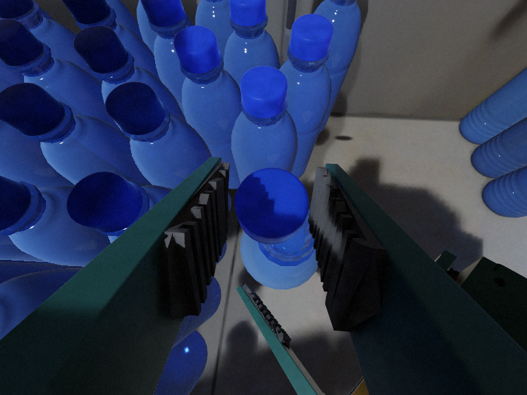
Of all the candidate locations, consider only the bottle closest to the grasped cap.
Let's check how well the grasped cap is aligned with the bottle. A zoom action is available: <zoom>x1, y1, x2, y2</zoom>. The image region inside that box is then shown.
<zoom>210, 110, 380, 280</zoom>
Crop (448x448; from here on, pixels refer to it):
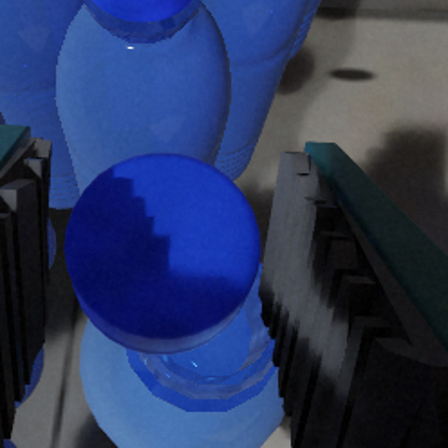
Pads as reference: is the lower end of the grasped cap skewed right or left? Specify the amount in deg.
1° right
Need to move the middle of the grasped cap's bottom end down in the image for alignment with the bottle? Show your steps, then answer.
Lower end at (160, 265), bottle at (212, 310)
Gap along the axis ≈ 3.6 mm
Pushed straight on, it lands at (160, 271)
Its miss has a component of 39.4 px up in the image
Scale that way ≈ 5.82 px/mm
Offset = 39.4 / 5.82 = 6.8 mm
So: Yes
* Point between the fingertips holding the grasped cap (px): (161, 218)
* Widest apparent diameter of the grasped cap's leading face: 178 px
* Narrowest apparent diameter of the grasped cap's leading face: 170 px
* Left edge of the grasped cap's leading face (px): (71, 265)
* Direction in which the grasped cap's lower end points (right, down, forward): [0.01, 0.35, 0.94]
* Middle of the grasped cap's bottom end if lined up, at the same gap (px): (215, 305)
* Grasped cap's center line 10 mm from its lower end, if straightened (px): (162, 245)
